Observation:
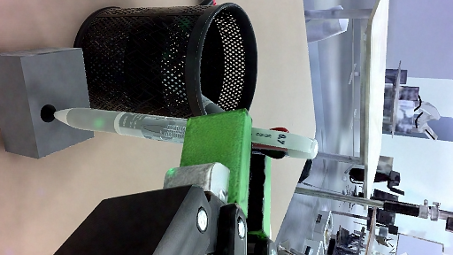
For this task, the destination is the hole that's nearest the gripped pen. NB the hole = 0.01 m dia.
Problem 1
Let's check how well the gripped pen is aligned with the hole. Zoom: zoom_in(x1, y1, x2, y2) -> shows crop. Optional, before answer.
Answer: zoom_in(20, 60, 120, 160)
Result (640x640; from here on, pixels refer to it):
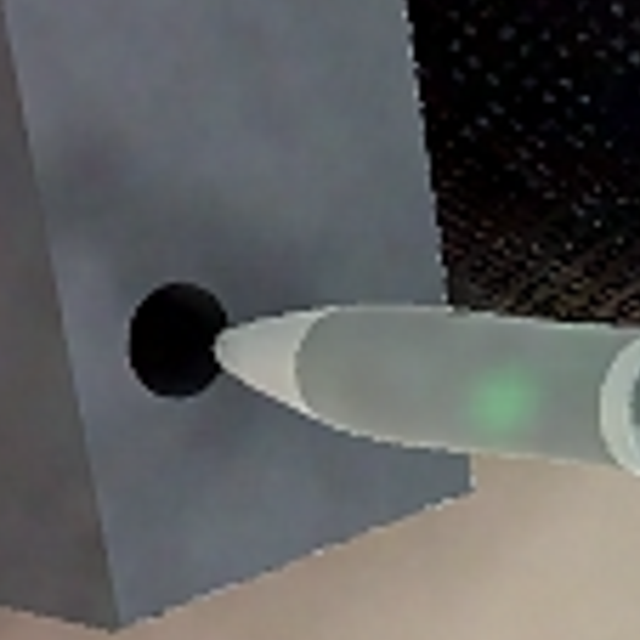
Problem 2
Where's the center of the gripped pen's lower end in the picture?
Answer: (230, 349)
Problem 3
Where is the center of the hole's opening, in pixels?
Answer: (180, 340)
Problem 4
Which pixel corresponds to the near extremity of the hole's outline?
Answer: (127, 333)
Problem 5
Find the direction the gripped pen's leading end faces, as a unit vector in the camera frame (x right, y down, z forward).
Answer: [-0.84, -0.10, 0.53]
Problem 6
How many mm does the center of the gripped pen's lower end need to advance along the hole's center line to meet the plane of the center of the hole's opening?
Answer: 6.5 mm
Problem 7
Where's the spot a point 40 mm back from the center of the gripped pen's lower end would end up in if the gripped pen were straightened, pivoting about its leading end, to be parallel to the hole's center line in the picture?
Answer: (589, 402)
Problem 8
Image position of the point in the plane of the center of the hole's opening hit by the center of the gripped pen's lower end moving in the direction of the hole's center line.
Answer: (178, 341)
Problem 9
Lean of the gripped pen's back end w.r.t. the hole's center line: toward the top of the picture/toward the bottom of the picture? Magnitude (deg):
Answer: up, 1 deg
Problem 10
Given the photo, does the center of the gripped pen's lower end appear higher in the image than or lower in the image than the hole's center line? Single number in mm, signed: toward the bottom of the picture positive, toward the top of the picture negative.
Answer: 0.1
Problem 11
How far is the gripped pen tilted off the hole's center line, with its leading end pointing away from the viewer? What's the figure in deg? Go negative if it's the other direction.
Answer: 5
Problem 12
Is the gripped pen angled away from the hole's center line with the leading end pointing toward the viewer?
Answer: no
